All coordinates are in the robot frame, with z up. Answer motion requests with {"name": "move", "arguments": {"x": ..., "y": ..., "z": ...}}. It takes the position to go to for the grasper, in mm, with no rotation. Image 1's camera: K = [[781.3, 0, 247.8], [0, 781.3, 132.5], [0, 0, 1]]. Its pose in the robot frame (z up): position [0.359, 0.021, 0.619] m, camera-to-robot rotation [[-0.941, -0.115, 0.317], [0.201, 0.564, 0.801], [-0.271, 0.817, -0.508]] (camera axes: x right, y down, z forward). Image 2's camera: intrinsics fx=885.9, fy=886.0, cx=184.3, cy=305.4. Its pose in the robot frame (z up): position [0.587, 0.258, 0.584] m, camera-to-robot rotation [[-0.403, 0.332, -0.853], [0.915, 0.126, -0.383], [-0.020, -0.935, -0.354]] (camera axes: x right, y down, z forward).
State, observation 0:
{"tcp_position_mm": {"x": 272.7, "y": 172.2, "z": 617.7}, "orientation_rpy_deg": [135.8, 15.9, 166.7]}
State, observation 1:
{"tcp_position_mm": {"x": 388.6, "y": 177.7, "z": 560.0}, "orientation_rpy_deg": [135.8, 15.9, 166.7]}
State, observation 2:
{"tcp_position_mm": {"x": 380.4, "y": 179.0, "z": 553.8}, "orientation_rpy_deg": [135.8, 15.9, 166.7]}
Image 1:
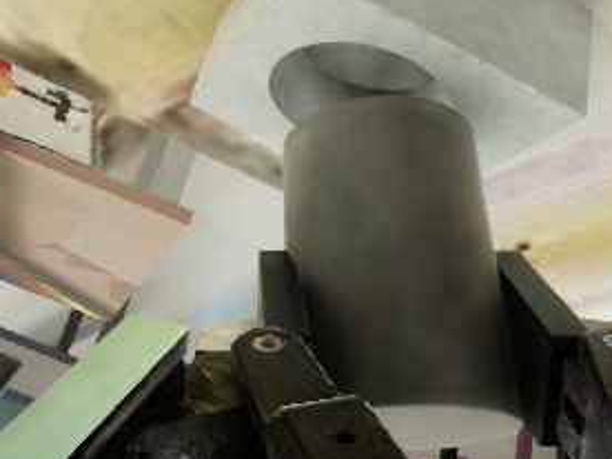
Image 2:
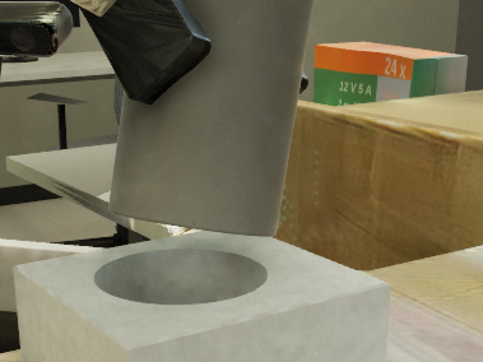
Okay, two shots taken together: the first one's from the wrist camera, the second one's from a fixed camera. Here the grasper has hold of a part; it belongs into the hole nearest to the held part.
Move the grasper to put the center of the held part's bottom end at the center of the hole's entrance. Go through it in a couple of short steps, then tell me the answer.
Now at {"x": 380.4, "y": 179.0, "z": 553.8}
Move by {"x": 6.8, "y": -0.4, "z": -11.4}
x: 380.4 + 6.8 = 387.2
y: 179.0 - 0.4 = 178.6
z: 553.8 - 11.4 = 542.4
Answer: {"name": "move", "arguments": {"x": 387.2, "y": 178.6, "z": 542.4}}
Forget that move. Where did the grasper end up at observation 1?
{"x": 388.6, "y": 177.7, "z": 560.0}
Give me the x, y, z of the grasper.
{"x": 380.4, "y": 179.0, "z": 553.8}
